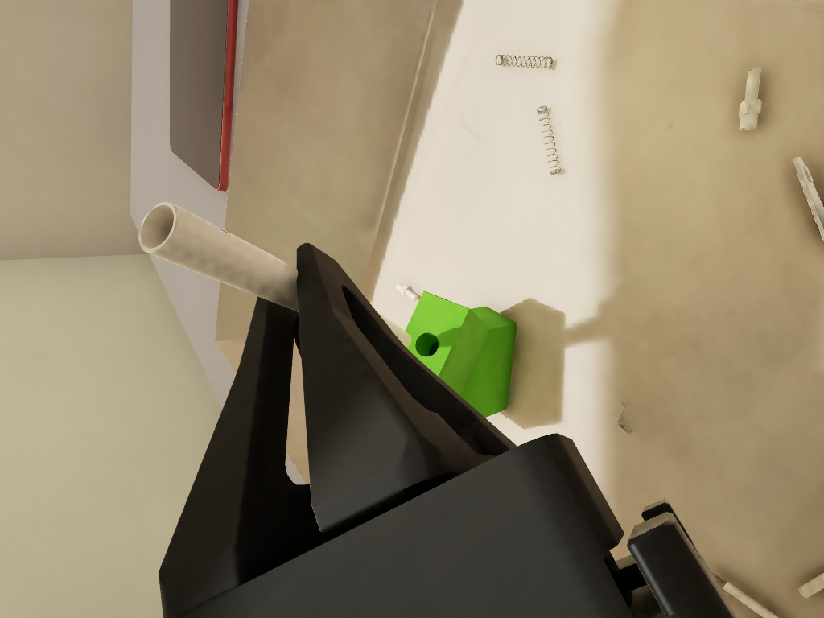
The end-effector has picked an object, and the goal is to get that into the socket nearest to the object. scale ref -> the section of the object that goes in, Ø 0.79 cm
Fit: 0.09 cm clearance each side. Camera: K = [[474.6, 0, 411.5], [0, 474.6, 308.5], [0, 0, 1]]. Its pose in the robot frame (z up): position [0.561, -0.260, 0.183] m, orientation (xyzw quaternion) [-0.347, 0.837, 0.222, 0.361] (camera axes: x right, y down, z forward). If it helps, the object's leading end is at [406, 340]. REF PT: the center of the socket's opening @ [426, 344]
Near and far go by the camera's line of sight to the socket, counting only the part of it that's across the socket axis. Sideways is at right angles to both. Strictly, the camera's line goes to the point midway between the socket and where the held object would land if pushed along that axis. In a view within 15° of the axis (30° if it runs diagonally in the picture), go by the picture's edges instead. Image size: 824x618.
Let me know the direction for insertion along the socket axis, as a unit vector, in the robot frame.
[0.02, 0.58, -0.82]
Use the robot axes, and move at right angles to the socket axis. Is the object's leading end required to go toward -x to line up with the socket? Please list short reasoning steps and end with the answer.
Move toward the bottom of the picture ≈ -2.6 mm, along [-0.42, 0.75, 0.52]
Move further from the camera ≈ -3.9 mm, along [0.91, 0.33, 0.26]
x: -2.6 × -0.42 + -3.9 × 0.91 = -2.5 mm
Answer: Yes
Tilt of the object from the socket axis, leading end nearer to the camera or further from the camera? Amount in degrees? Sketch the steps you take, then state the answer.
Leading end at [406, 340]
50 mm back along its center line: [330, 306]
If it were straight, that would be at [339, 303]
The difference has a component of 7.0 px further from the camera
At about 2.91 px/mm, that's 7.0 / 2.91 = 2.4 mm
Its tail end leans asin(2.4 / 50) = 3° that way, so its leading end points nearer to the camera
Answer: 3° nearer
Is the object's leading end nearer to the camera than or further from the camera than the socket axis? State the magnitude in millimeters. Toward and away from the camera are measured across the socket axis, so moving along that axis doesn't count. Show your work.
Leading end at [406, 340], socket at [426, 344]
Gap along the axis ≈ 9.8 mm
Pushed straight in, it lands at [415, 345]
Its miss has a component of 9.0 px further from the camera
Scale that way ≈ 2.33 px/mm
Offset = 9.0 / 2.33 = 3.9 mm
Answer: 3.9 mm further
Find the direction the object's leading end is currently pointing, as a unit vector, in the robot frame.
[-0.01, 0.53, -0.85]
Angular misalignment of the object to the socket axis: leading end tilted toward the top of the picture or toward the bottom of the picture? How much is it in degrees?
2° up
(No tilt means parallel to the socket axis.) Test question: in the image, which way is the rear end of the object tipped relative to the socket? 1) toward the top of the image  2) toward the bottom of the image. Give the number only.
2
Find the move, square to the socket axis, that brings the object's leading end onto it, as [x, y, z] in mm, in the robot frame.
[-2.4, -3.2, -2.3]
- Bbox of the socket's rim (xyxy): [415, 332, 438, 356]
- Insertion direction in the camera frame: [0.37, 0.27, 0.89]
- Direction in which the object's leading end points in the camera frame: [0.42, 0.26, 0.87]
